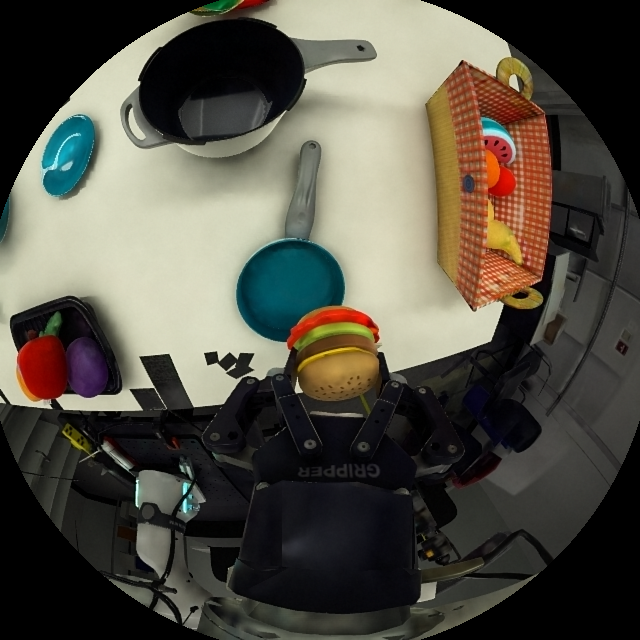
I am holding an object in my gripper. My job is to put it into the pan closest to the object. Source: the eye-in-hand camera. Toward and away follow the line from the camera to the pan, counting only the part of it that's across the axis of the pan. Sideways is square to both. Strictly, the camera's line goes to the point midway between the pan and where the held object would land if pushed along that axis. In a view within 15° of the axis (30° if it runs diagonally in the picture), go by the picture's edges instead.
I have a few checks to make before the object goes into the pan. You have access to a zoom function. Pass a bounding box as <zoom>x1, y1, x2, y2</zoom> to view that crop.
<zoom>160, 180, 420, 440</zoom>
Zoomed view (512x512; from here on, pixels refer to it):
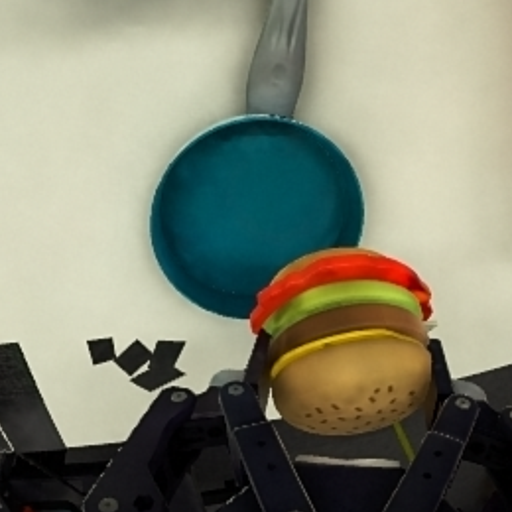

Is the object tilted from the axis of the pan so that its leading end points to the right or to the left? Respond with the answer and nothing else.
right

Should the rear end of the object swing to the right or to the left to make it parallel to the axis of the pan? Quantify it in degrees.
right, 14 degrees

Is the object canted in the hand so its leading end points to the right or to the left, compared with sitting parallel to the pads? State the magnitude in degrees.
left, 13 degrees

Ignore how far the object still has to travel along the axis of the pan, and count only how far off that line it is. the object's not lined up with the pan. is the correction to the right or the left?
to the left

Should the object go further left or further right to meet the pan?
left

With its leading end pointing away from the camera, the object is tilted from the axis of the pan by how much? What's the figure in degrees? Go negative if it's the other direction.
-21

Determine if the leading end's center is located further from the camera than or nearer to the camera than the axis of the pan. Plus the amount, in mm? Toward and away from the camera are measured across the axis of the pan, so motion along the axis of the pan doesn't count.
further, 21.5 mm

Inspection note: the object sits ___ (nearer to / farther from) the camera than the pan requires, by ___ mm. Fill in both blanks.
Farther from, 21.5 mm
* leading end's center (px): x=333, y=286
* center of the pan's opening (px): x=260, y=226
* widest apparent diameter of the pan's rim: 210 px
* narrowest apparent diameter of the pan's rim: 193 px
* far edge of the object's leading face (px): x=351, y=315
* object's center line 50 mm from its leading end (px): x=353, y=389
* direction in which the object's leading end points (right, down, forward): [-0.14, -0.80, 0.59]

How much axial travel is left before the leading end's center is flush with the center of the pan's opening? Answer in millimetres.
Unclear from this far: probably 31 to 56 mm. A closer look would settle it.
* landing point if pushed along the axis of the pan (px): x=308, y=243
